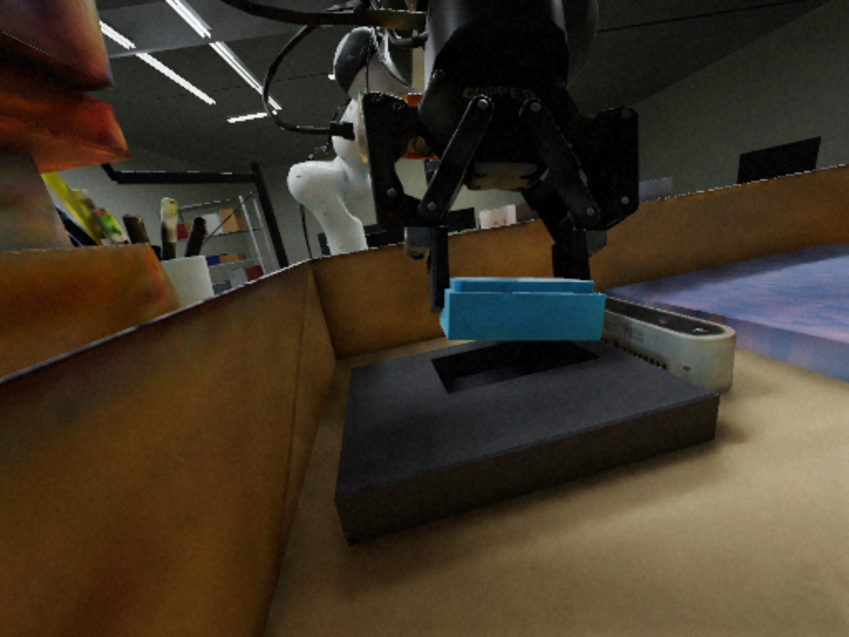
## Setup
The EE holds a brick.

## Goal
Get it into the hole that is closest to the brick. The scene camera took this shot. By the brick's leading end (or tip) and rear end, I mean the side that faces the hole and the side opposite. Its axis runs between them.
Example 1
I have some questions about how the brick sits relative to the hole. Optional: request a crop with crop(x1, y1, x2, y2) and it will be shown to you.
crop(330, 150, 680, 500)
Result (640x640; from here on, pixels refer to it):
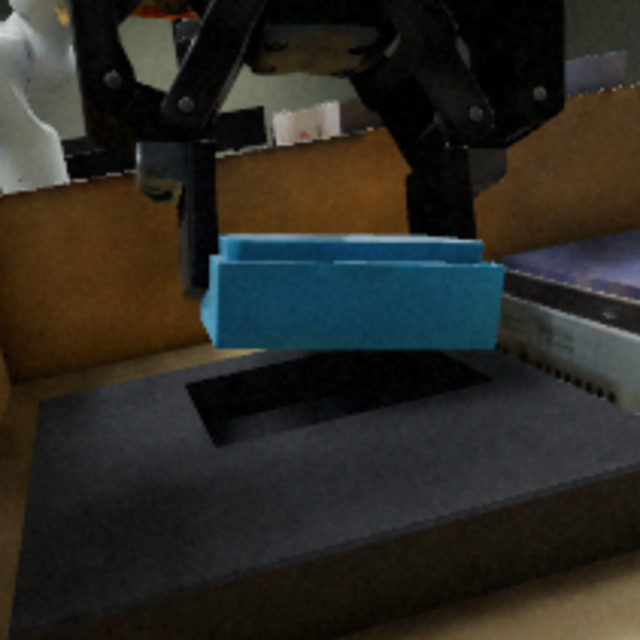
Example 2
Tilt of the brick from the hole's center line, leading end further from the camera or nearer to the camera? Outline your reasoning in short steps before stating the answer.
If it were straight, the brick would be seen about 69° from end-on
It's seen about 78° from end-on
Its rear end leans 78 - 69 = 9° further from the camera, so its leading end points nearer to the camera
Answer: Nearer
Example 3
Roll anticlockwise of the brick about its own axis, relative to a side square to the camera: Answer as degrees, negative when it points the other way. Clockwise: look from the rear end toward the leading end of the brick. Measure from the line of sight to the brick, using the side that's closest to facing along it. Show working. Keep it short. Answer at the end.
Across its leading end, its midline runs from (207, 332) to (457, 333)
Square to the camera, that would run from (209, 323) to (474, 344)
So it's rolled about 20° anticlockwise
Answer: +20
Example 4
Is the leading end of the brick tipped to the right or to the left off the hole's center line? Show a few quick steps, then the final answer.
Leading end at (333, 333)
20 mm back along its center line: (339, 253)
If it were straight, that would be at (327, 256)
The difference has a component of 12.6 px to the right
At about 4.29 px/mm, that's 12.6 / 4.29 = 2.9 mm
Its rear end leans asin(2.9 / 20) = 8° that way, so its leading end points to the left
Answer: Left
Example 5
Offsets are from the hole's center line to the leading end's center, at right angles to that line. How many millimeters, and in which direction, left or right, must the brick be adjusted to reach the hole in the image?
3.1 mm, left
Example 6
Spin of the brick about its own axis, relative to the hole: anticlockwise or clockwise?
Clockwise
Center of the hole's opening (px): (325, 382)
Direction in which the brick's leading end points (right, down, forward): [-0.01, 0.98, 0.19]
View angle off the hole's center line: 64°
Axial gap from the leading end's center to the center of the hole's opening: 13.5 mm
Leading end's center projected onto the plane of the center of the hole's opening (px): (337, 381)
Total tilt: 12°
